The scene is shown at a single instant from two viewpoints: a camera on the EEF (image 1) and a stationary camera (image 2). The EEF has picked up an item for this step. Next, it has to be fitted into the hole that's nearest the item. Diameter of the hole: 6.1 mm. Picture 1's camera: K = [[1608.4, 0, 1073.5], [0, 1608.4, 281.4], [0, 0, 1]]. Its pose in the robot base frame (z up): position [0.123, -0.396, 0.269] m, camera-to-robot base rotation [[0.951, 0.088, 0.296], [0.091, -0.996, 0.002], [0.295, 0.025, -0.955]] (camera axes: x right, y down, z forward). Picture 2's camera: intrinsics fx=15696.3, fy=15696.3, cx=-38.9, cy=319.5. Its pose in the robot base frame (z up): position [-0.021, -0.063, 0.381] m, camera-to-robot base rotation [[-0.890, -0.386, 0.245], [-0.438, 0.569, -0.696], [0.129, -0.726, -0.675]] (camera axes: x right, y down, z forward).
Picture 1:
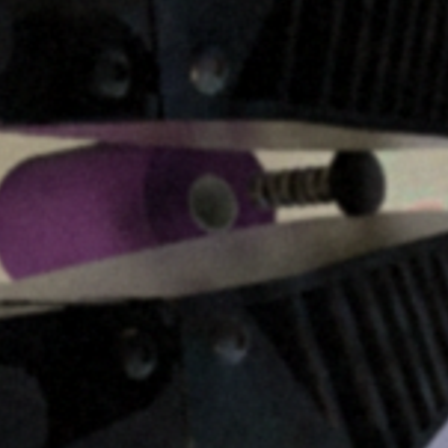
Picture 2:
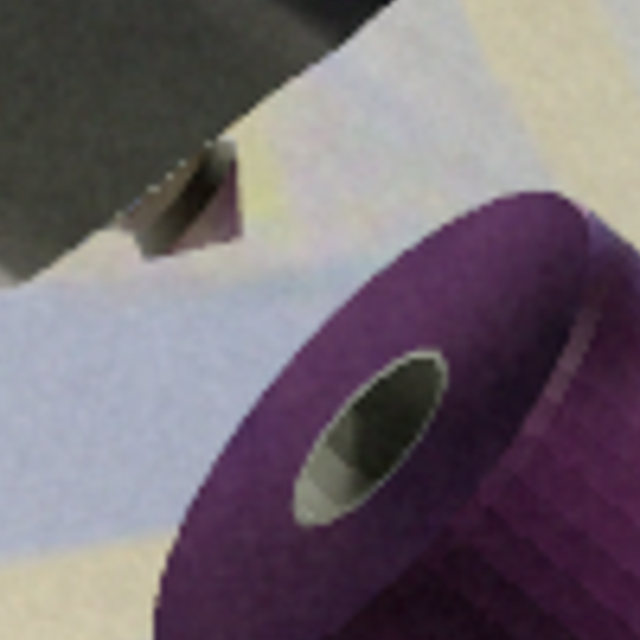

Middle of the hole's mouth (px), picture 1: (213, 204)
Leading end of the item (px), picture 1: (246, 192)
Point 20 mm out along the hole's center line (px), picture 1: (350, 179)
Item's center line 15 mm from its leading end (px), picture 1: (364, 181)
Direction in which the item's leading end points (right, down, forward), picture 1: [-0.98, 0.07, 0.20]
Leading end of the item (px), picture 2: (241, 239)
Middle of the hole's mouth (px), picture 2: (369, 437)
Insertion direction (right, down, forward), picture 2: [0.72, 0.60, 0.34]
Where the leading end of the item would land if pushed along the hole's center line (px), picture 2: (433, 402)
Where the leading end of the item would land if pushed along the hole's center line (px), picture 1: (191, 202)
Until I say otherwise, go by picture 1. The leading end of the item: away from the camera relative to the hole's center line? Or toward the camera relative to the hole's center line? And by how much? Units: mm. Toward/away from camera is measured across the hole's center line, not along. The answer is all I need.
Toward, 3 mm
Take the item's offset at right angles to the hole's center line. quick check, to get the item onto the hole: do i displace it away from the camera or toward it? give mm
away from the camera, 3 mm
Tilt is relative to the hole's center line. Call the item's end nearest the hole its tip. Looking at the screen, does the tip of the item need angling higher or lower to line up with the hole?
Lower
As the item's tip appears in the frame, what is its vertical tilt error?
Tip tilted up
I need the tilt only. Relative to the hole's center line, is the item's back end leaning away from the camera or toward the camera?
Away
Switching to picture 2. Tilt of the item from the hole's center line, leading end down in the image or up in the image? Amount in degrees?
Up, 3 deg
